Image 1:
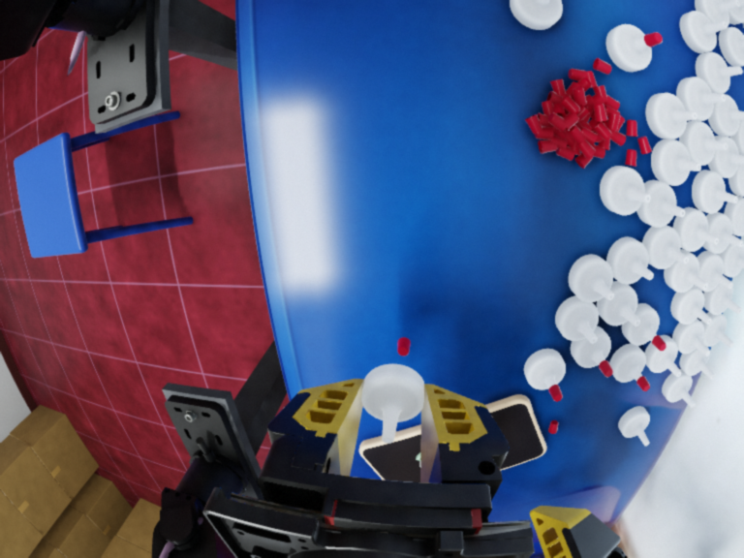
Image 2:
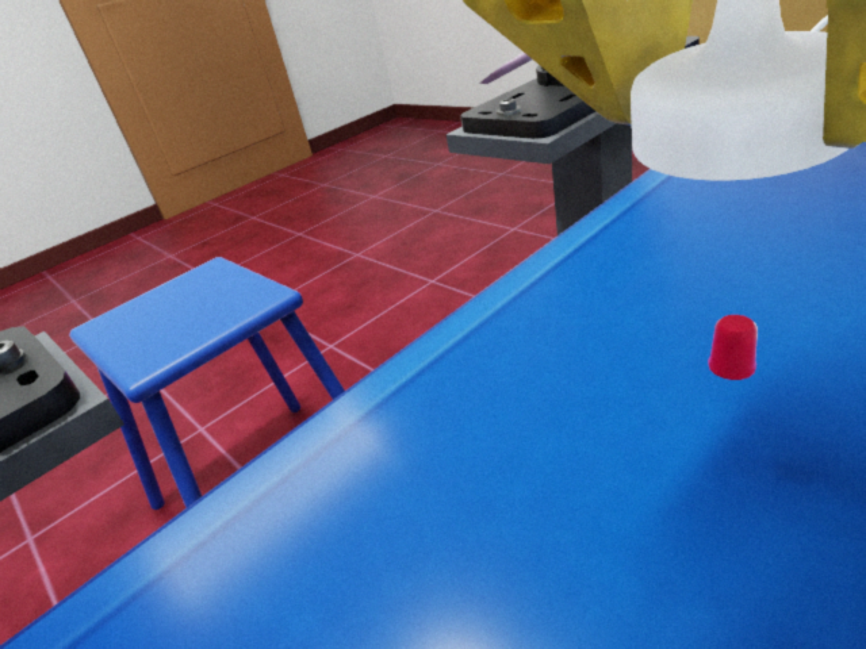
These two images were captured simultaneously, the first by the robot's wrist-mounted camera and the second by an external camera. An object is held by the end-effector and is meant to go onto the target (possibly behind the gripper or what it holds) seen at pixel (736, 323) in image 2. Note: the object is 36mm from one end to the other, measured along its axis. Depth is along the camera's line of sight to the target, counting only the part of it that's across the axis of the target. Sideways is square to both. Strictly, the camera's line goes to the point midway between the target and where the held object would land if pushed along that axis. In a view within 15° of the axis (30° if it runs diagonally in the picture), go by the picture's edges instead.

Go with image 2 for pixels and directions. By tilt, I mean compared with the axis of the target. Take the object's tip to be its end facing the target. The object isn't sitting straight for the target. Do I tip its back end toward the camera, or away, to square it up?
Away

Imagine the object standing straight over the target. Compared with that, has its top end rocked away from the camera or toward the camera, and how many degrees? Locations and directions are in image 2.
Toward the camera, 3 degrees.

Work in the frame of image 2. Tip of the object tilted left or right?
Right

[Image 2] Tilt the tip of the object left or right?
Left

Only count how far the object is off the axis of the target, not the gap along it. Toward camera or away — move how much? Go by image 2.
2 mm toward the camera.

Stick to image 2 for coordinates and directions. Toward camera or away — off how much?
2 mm away from the camera.

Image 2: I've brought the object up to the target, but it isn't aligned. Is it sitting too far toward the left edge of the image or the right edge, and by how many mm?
The left edge, 3 mm
